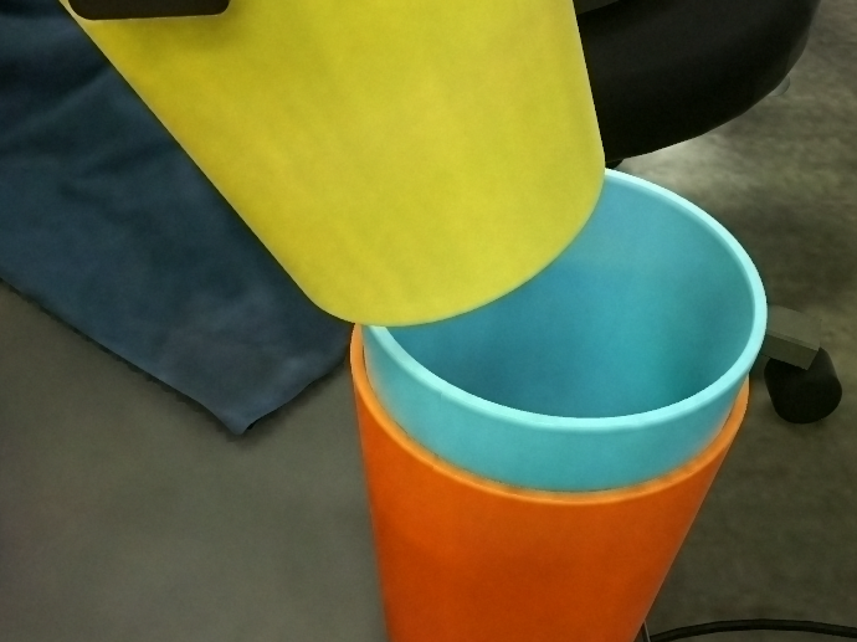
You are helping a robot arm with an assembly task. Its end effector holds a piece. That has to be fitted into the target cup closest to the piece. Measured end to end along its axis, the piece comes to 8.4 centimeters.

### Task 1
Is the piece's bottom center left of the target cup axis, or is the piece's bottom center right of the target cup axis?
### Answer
left
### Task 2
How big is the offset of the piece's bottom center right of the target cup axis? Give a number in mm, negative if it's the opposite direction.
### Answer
-21.5
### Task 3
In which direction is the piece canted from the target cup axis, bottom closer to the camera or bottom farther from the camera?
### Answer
farther
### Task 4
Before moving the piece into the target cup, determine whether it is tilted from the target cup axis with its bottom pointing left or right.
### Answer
right
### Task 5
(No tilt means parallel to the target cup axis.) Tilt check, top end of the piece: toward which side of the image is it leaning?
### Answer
Left
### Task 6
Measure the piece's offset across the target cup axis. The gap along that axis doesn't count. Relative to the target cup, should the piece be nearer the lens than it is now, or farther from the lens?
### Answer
Farther
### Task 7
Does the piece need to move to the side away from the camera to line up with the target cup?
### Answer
Yes
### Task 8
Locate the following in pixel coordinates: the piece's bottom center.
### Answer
(450, 213)
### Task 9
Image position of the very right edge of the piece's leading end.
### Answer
(607, 179)
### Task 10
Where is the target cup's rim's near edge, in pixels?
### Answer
(549, 415)
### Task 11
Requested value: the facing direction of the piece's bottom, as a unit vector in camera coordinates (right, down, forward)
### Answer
[0.35, 0.68, 0.64]
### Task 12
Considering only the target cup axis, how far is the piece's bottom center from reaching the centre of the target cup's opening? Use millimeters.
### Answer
31.0 mm
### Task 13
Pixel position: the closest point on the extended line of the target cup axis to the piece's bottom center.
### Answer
(583, 148)
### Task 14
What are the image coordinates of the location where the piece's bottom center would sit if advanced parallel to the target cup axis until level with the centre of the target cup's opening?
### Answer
(436, 349)
